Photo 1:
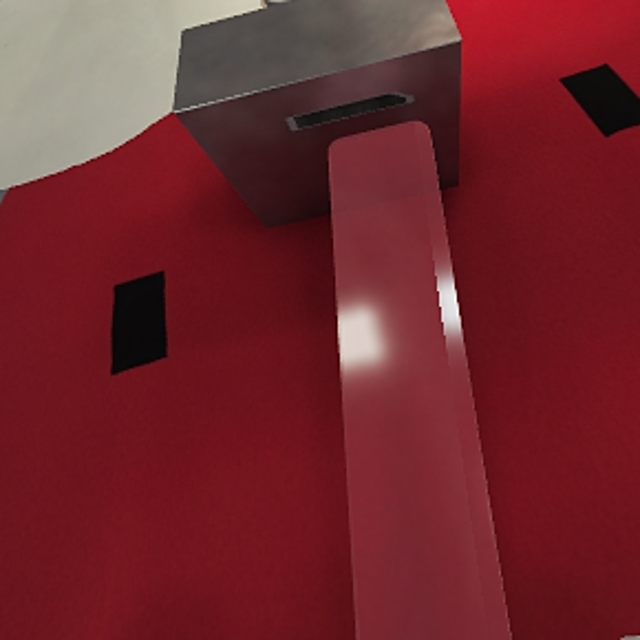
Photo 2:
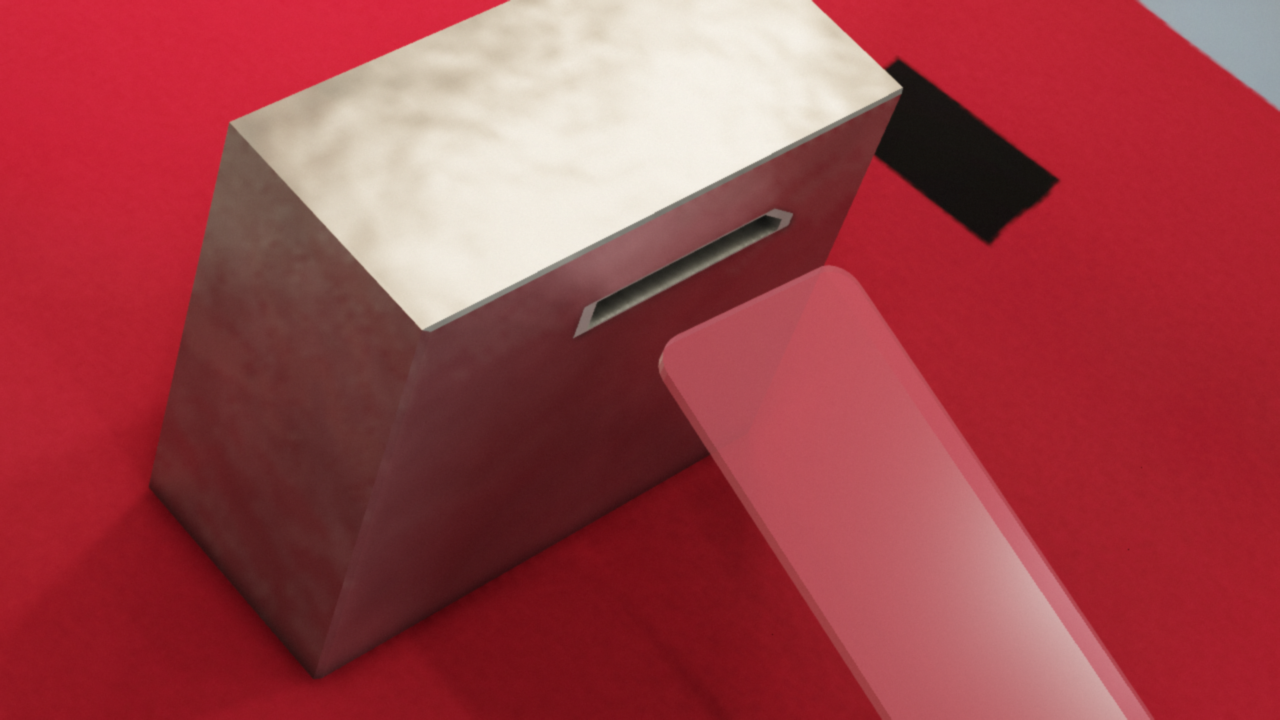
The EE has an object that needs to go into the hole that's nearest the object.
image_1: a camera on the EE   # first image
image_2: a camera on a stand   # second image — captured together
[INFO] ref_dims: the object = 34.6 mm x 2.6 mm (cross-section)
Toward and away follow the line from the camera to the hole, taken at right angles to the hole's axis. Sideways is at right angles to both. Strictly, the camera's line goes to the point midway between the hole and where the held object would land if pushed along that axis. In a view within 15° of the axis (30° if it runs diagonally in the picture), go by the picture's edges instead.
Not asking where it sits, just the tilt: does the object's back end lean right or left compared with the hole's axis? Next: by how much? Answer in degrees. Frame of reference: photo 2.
Left, 11 degrees
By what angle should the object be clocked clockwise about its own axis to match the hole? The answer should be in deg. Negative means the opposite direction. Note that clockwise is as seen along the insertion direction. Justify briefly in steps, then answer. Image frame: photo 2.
Across its leading end, its midline runs from x=656, y=347 to x=836, y=262
Matched to the hole, that would run from x=662, y=339 to x=830, y=270
So it's rolled about 9° counterclockwise
=> 9
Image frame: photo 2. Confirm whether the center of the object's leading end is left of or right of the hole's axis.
Right
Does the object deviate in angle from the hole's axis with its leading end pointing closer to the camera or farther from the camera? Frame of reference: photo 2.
Closer
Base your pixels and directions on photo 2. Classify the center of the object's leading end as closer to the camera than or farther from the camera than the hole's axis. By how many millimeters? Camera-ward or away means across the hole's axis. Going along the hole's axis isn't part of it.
Farther, 8.7 mm
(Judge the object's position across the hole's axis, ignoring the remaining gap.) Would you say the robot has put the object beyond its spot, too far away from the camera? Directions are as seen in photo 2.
Yes
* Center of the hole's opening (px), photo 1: x=350, y=110
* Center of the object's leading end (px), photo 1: x=376, y=131
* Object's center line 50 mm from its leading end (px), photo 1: x=392, y=280
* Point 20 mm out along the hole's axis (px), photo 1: x=358, y=156
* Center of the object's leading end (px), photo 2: x=748, y=304
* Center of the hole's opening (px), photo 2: x=689, y=264
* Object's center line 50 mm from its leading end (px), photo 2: x=939, y=594
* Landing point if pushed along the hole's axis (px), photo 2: x=715, y=270
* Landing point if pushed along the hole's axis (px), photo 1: x=373, y=115
